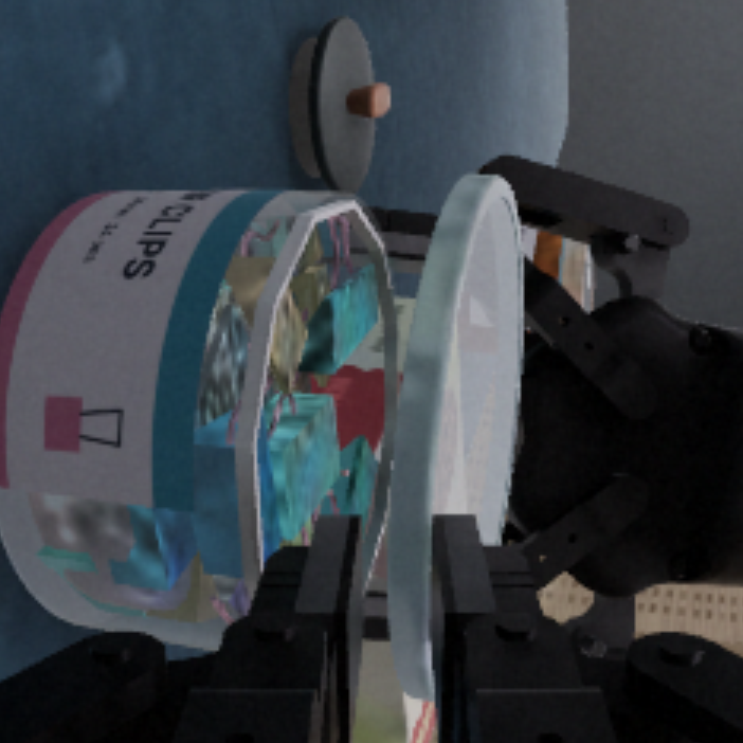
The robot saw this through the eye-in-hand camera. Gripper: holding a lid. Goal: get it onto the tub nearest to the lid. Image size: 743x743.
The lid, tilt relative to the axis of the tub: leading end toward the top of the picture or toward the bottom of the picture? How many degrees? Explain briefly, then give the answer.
Leading end at [455, 437]
10 mm back along its center line: [505, 443]
If it were straight, that would be at [505, 442]
The difference has a component of 1.3 px toward the bottom of the picture
At about 5.17 px/mm, that's 1.3 / 5.17 = 0.3 mm
Its back end leans asin(0.3 / 10) = 2° that way, so its leading end points toward the top of the picture
=> up, 2 degrees
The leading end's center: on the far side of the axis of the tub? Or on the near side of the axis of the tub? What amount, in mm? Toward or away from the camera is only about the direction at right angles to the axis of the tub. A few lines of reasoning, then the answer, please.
Leading end at [455, 437], tub at [342, 431]
Gap along the axis ≈ 24.8 mm
Pushed straight on, it lands at [334, 427]
Its miss has a component of 8.0 px to the near side
Scale that way ≈ 1.5 px/mm
Offset = 8.0 / 1.5 = 5.3 mm
=> near side, 5.3 mm
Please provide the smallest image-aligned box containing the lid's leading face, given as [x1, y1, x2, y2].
[386, 175, 498, 696]
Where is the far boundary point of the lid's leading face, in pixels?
[491, 441]
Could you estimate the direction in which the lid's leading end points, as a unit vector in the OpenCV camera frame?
[-0.96, -0.13, 0.27]
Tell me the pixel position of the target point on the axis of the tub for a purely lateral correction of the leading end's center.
[460, 441]
